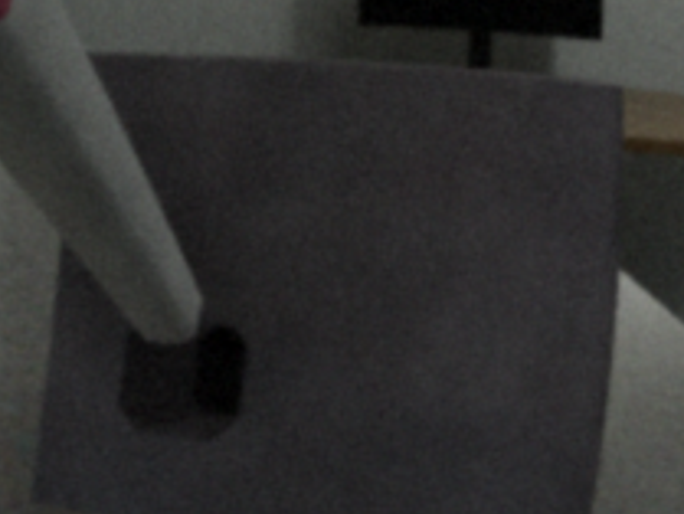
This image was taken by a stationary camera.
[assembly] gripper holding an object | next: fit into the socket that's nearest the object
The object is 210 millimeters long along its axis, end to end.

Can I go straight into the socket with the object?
No. Tilt the object's rear end 16.1 degrees toward the bottom of the picture, pivoting on its leading end. Move the object 2.4 mm to the left and 4.4 mm toward the bottom of the picture. Then guide it straight in.
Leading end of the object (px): (171, 316)
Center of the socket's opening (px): (181, 375)
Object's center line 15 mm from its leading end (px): (121, 235)
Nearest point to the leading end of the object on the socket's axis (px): (139, 377)
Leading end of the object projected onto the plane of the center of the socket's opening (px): (207, 324)
